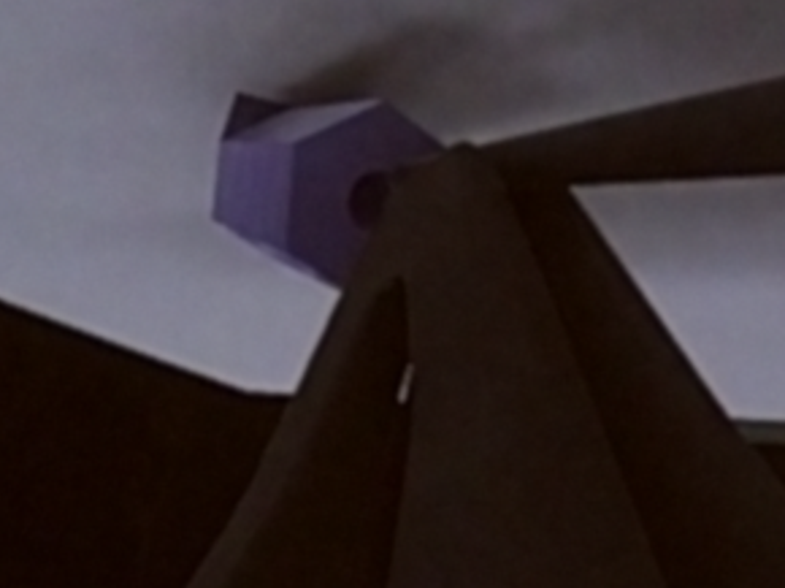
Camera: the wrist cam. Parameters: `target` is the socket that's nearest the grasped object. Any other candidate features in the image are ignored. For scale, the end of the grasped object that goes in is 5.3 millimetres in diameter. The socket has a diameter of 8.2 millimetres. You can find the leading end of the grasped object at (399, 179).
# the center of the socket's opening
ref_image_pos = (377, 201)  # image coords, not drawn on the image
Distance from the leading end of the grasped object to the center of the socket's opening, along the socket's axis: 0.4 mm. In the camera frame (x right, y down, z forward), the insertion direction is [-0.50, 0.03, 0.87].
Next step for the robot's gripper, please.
Swing the grasped object's back end 5.5° down in the image, pivoting on its leading end. Move the grasped object 3.3 mm down in the image and 2.4 mm closer to the camera. Then guide it straight in.
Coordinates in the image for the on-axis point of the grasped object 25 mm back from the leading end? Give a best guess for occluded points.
(494, 166)
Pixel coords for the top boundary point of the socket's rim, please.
(382, 170)
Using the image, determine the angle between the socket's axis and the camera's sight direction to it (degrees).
21.9
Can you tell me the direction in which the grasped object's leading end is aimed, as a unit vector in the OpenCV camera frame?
[-0.50, 0.12, 0.86]
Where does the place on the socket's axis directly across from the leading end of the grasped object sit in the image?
(379, 201)
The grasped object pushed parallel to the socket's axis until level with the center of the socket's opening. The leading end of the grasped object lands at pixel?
(398, 179)
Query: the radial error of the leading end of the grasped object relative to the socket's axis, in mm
4.1
